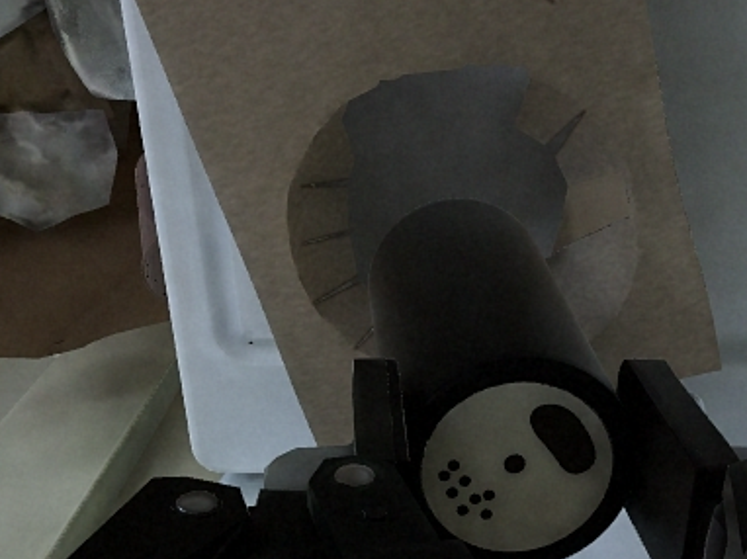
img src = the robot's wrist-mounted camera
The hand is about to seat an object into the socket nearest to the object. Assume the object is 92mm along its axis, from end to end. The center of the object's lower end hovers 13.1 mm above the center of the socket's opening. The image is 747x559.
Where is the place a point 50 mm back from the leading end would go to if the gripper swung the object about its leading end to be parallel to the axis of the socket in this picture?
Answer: (444,384)
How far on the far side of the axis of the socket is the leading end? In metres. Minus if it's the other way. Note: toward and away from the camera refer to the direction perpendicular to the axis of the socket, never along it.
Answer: 0.007
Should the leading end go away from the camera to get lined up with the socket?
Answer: No
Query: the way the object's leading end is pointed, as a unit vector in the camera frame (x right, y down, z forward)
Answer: [-0.03, -0.42, 0.91]
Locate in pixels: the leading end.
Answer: (455,283)
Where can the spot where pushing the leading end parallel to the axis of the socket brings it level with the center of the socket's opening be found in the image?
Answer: (457,262)
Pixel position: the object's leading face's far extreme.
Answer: (447,364)
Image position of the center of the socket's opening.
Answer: (461,233)
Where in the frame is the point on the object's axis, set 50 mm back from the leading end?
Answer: (482,366)
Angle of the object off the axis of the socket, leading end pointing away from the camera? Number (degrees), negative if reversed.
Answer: 5
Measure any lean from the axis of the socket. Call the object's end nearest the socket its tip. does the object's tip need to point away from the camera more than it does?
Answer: no
